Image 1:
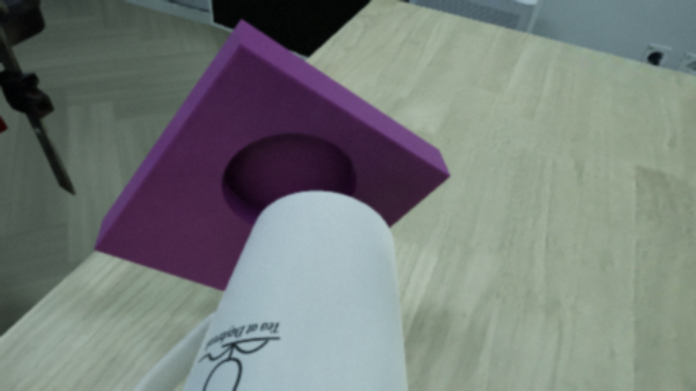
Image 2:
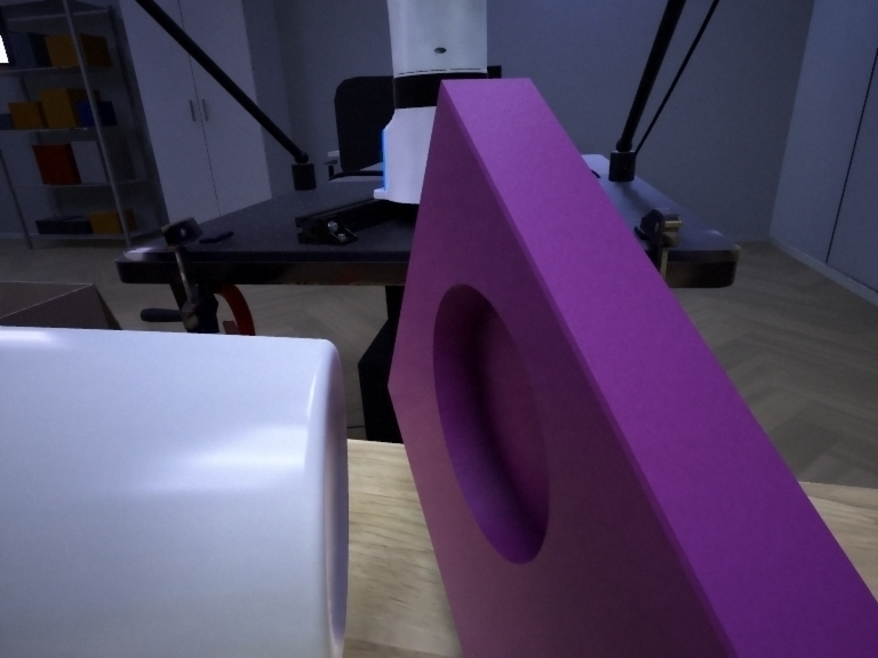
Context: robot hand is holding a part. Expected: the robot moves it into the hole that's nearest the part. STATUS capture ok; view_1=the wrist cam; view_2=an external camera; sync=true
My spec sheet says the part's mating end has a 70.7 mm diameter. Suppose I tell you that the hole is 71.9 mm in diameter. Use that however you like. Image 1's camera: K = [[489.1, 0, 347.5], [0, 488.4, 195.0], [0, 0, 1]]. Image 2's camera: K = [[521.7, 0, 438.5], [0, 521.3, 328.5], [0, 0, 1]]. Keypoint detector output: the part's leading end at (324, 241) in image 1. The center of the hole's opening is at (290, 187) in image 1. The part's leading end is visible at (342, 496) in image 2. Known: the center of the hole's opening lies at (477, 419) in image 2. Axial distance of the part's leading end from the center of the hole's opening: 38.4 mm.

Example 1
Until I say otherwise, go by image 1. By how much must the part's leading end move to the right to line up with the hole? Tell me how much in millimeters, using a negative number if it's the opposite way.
-14
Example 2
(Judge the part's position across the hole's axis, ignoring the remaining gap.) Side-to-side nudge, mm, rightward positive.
-14 mm
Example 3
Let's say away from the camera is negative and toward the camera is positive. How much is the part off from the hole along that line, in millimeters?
-3 mm
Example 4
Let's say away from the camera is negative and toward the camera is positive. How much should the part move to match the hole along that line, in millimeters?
+3 mm
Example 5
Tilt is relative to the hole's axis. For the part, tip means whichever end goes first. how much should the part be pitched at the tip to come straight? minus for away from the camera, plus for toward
+4°
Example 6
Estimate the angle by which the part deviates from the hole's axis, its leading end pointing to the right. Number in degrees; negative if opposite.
13
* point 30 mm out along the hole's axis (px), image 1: (293, 228)
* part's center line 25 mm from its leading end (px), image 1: (317, 281)
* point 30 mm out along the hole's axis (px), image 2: (365, 445)
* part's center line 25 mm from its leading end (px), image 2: (222, 504)
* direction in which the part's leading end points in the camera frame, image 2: [0.99, -0.03, 0.10]
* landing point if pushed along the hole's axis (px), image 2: (502, 455)
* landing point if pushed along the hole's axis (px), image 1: (317, 188)
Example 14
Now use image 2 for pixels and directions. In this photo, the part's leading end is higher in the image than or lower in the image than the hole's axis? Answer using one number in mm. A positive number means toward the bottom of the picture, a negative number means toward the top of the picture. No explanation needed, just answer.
10
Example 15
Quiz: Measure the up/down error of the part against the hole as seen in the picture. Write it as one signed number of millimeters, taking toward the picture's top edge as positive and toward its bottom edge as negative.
-10 mm
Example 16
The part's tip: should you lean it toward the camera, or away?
away
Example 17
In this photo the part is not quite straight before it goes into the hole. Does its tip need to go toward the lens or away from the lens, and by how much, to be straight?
Away from the lens, 9°
